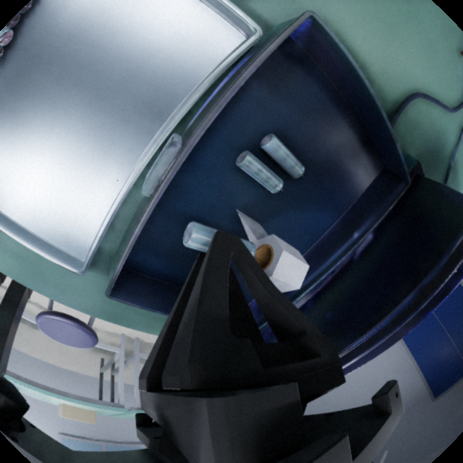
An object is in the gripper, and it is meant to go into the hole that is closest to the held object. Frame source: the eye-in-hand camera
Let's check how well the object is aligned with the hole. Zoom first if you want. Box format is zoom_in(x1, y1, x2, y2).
zoom_in(150, 180, 290, 320)
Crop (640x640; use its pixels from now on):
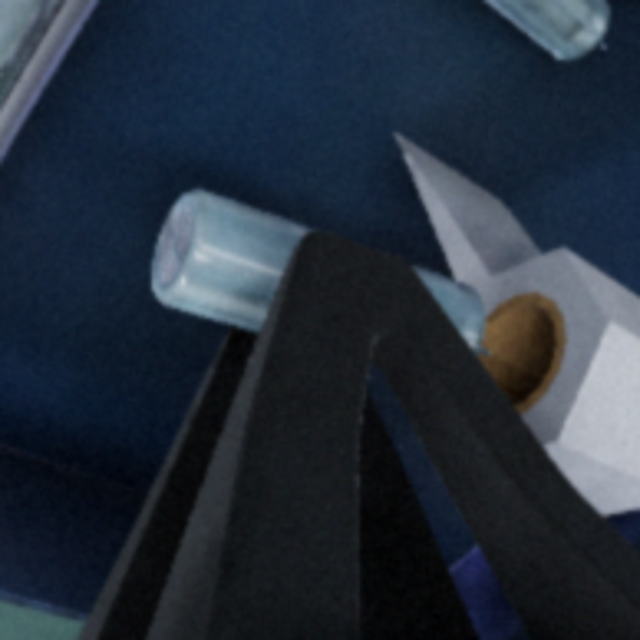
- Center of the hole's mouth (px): (512, 355)
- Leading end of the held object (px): (480, 342)
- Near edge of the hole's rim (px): (548, 374)
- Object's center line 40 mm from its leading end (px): (210, 256)

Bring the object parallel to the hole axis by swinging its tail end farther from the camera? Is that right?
No

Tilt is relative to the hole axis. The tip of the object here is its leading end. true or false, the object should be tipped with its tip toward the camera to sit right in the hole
false

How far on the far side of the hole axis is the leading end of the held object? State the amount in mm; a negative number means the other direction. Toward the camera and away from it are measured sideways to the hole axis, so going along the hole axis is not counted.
2

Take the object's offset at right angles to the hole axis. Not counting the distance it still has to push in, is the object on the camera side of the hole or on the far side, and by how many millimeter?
On the far side, 2 mm.

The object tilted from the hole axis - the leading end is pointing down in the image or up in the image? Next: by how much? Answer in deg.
Up, 8°

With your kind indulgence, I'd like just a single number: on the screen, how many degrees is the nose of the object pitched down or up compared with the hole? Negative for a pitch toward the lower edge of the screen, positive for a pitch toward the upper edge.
+8°
